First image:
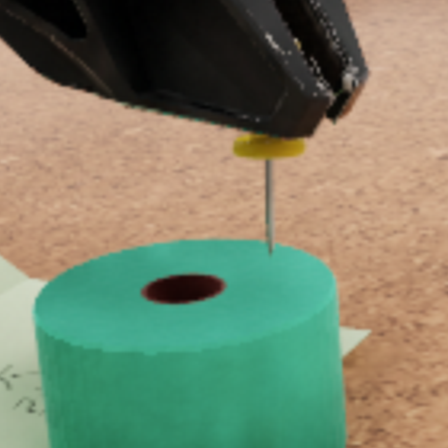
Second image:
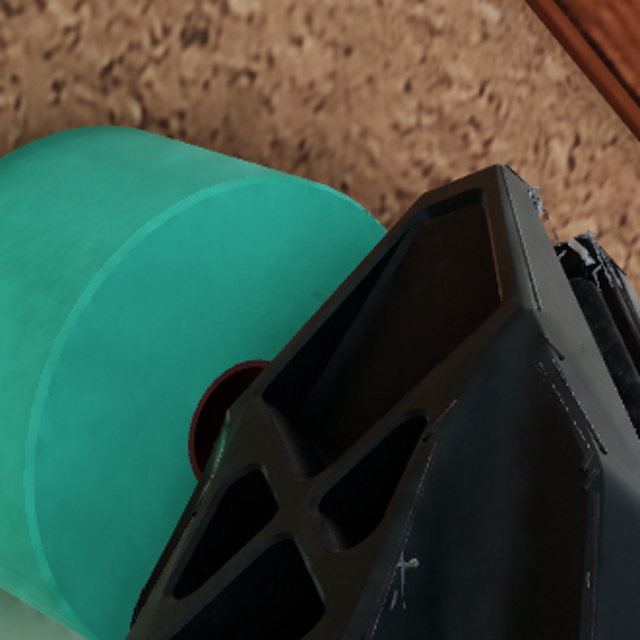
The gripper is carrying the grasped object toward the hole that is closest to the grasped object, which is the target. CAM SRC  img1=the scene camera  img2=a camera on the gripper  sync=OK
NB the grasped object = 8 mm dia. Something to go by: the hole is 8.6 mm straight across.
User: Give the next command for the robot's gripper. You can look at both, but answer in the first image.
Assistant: Tilt the grasped object's tail end 3.7 deg to the left and 9.2 deg toward the viewer, pivoting on its leading end. Shift the grasped object 9.9 mm to the left and 1.7 mm away from the viewer. Then slide it straight in.
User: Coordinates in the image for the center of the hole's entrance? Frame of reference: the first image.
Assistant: [183, 288]
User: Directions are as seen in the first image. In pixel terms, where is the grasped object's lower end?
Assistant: [271, 257]
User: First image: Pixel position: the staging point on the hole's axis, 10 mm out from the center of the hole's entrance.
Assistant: [175, 203]
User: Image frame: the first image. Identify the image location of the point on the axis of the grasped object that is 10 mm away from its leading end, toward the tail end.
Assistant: [269, 166]
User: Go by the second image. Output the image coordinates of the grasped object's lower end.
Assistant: [311, 293]
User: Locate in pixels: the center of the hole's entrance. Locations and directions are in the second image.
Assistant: [246, 430]
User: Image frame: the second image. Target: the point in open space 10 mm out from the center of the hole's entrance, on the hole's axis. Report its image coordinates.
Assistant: [344, 473]
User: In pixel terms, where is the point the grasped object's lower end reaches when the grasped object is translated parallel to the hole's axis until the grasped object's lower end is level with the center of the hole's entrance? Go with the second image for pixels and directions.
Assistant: [278, 281]
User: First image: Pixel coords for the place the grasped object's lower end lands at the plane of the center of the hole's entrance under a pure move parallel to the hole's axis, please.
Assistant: [273, 286]
